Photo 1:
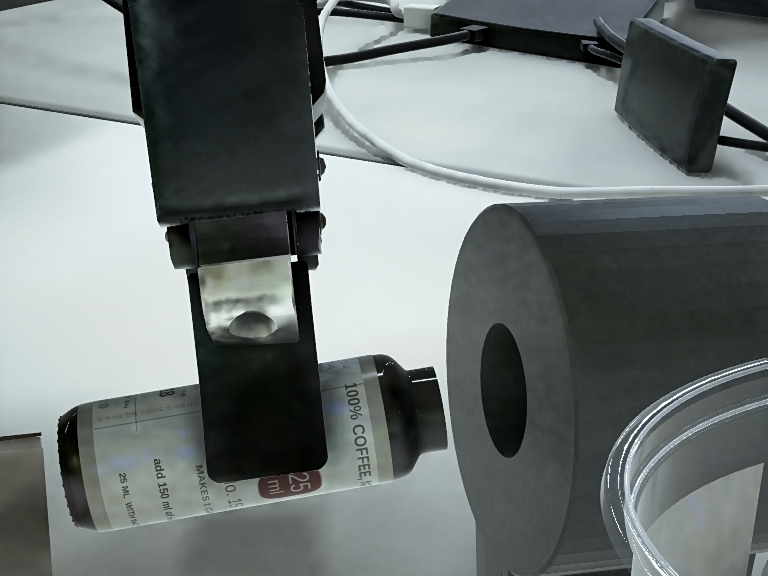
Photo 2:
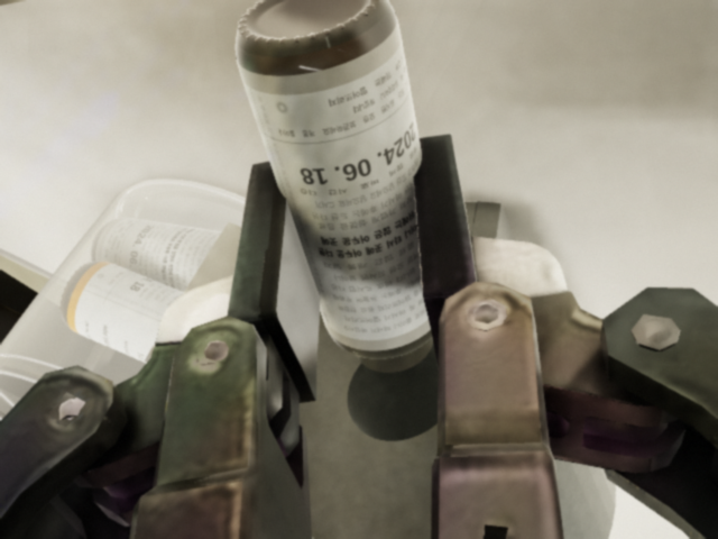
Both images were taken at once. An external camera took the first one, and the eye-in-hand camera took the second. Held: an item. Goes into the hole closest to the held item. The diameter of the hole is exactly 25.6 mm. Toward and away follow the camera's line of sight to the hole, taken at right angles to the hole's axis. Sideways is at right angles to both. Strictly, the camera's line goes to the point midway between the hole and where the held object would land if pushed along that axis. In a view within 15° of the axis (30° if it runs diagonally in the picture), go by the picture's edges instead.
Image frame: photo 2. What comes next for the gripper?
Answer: Tilt the item's tail end 13° left, pivoting on its leading end. Move the item 3.5 mm left and 1.1 mm towards the camera. Then push it straight in.
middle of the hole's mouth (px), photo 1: (502, 390)
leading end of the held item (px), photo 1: (439, 407)
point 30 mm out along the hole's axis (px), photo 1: (349, 402)
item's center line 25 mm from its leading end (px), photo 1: (308, 430)
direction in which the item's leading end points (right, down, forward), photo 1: [0.98, -0.16, 0.07]
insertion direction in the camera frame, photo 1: [0.96, -0.05, 0.26]
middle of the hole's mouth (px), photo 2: (402, 386)
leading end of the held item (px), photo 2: (393, 342)
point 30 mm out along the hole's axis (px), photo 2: (345, 301)
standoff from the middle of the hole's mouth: 11.9 mm
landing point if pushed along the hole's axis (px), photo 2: (414, 373)
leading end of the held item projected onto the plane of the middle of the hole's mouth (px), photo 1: (498, 403)
